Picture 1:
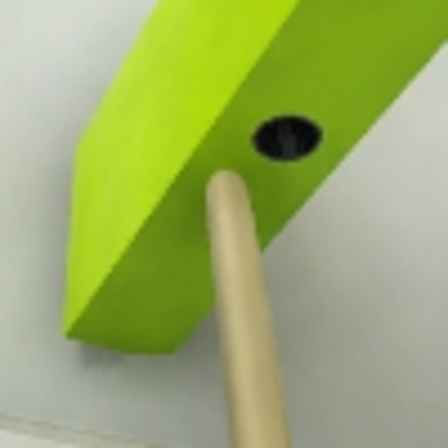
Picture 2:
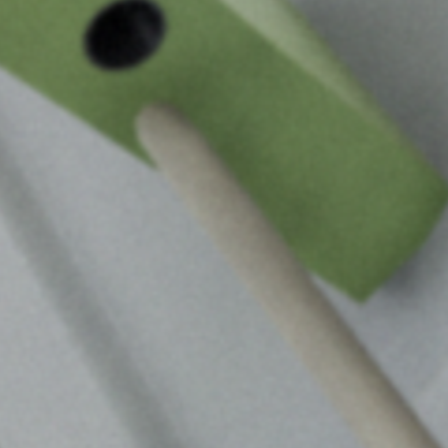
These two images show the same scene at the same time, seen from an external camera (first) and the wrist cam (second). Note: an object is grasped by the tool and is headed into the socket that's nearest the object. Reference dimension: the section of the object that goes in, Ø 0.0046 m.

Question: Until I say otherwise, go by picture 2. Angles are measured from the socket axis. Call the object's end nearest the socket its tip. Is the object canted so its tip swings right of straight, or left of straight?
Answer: Right
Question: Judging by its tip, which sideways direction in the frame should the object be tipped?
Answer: Left
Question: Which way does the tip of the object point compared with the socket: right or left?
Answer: Right
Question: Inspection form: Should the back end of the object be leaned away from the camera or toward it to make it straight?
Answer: The back end should be leaned 2° away from the camera.
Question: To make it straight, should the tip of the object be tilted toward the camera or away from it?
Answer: The tip should be tilted 2° toward the camera.
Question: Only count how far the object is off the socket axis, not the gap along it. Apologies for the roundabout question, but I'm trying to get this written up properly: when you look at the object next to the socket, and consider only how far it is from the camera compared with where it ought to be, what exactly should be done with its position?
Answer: Move it closer to the camera
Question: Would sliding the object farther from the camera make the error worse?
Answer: Yes
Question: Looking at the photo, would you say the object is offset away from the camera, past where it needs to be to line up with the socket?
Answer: Yes
